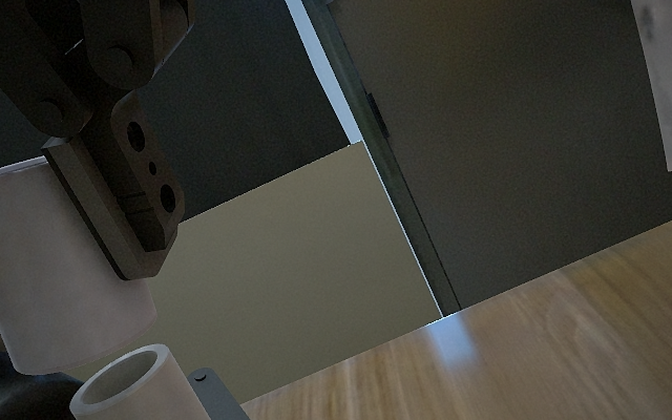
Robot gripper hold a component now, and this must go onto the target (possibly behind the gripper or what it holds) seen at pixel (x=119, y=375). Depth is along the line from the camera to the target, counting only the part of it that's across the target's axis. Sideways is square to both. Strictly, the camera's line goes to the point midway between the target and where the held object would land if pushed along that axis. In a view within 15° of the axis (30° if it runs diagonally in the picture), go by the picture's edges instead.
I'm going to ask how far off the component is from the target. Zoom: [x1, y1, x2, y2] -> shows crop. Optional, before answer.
[0, 20, 400, 420]
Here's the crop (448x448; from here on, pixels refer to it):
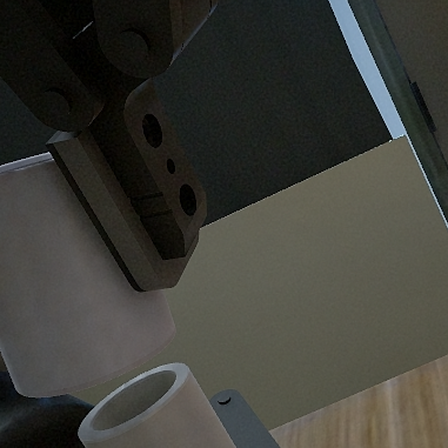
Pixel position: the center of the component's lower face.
[98, 357]
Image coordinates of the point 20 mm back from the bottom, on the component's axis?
[67, 271]
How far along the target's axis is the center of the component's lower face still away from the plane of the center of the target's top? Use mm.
12.9 mm
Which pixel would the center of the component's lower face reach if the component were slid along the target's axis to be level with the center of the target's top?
[129, 405]
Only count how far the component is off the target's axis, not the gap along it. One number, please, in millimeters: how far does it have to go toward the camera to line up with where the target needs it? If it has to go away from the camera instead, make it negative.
-2.4 mm
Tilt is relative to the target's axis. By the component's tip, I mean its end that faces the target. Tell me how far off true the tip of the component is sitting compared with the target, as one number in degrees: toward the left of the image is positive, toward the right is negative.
10°
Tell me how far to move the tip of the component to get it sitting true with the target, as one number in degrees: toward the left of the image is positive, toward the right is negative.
-10°
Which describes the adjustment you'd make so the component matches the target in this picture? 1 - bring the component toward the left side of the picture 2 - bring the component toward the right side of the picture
2
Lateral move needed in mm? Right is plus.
1.6 mm
